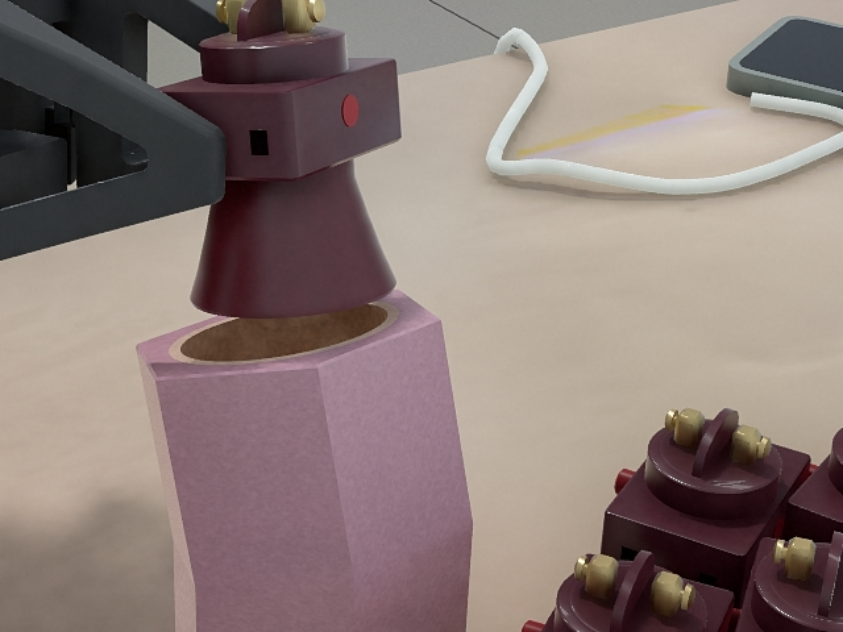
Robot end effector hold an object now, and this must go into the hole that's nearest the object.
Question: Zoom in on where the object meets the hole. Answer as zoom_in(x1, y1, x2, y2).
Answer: zoom_in(50, 0, 540, 490)
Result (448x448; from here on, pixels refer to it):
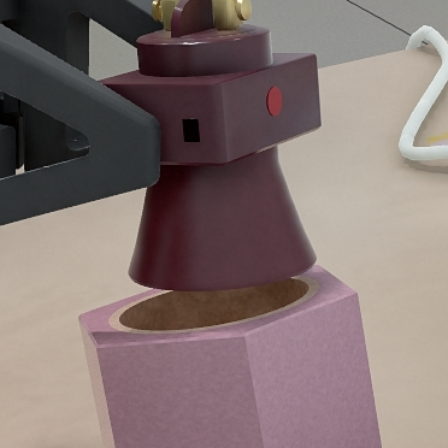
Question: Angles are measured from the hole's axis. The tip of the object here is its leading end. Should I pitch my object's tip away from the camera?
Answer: No.
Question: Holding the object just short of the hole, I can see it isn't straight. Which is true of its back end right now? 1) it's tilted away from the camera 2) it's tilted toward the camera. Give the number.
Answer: 2
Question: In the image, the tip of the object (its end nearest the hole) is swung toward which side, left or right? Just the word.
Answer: left
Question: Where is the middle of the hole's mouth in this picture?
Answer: (214,302)
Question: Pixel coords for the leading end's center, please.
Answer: (222,267)
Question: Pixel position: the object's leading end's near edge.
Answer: (227,290)
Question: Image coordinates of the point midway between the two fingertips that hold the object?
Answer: (215,132)
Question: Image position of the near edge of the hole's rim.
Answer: (217,325)
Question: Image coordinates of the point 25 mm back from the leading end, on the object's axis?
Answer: (214,161)
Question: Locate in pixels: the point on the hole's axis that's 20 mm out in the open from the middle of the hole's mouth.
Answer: (199,219)
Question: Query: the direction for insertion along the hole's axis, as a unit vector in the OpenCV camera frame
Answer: [0.15, 0.96, 0.23]
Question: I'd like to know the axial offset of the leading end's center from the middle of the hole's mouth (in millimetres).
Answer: 7.6
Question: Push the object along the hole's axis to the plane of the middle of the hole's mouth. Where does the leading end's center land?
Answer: (228,298)
